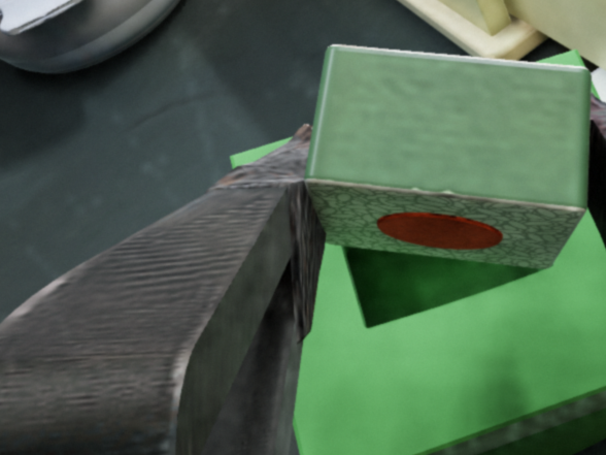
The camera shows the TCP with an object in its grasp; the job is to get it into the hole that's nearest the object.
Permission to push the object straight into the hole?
No. Swing the object's rear end 4 deg away from the viewer, pivoting on its leading end. Twist it 24 deg anticlockwise, as seen from its rear end. Then guide it straight in.
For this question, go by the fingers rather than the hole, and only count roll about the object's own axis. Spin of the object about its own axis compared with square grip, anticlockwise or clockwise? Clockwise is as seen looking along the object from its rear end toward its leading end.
clockwise
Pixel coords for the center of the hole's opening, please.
(443, 242)
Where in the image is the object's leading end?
(442, 193)
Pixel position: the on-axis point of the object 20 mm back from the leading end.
(444, 158)
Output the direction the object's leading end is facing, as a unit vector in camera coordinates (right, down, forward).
[0.01, 0.43, 0.90]
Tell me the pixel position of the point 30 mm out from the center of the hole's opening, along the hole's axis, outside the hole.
(441, 191)
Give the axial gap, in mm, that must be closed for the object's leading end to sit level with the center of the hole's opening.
29.5 mm
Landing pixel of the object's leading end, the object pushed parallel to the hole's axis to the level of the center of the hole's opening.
(444, 243)
